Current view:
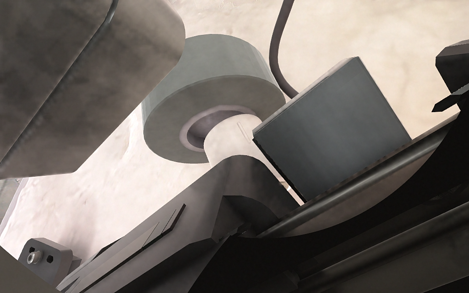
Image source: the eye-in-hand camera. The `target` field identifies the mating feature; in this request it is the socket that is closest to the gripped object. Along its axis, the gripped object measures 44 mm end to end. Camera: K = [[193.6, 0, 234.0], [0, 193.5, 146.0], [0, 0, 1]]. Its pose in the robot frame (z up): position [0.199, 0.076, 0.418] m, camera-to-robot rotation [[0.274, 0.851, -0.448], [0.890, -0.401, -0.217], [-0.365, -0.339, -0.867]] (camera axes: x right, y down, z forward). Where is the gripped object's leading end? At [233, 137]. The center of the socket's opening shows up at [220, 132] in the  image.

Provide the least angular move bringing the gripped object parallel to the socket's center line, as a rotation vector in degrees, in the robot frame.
[0, 3, -9]
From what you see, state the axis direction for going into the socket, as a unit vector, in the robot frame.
[-1.00, 0.00, 0.00]
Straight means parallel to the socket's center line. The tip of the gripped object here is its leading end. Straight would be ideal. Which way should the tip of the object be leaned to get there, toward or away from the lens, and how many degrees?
Toward the lens, 6°
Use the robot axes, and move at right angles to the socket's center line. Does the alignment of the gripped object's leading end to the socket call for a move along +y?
No
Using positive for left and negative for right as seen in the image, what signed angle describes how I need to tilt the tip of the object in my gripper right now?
-8°
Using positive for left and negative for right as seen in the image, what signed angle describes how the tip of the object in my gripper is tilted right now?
8°
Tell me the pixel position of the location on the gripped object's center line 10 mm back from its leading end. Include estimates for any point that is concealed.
[239, 148]
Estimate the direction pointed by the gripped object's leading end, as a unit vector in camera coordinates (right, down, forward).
[-0.39, -0.76, 0.53]
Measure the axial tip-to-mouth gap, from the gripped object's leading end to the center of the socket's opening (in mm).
6
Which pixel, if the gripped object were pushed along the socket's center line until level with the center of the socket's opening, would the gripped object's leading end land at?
[231, 130]
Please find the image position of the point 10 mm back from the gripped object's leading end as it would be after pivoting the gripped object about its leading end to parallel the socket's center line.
[237, 150]
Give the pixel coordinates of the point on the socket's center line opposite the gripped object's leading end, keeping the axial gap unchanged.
[222, 139]
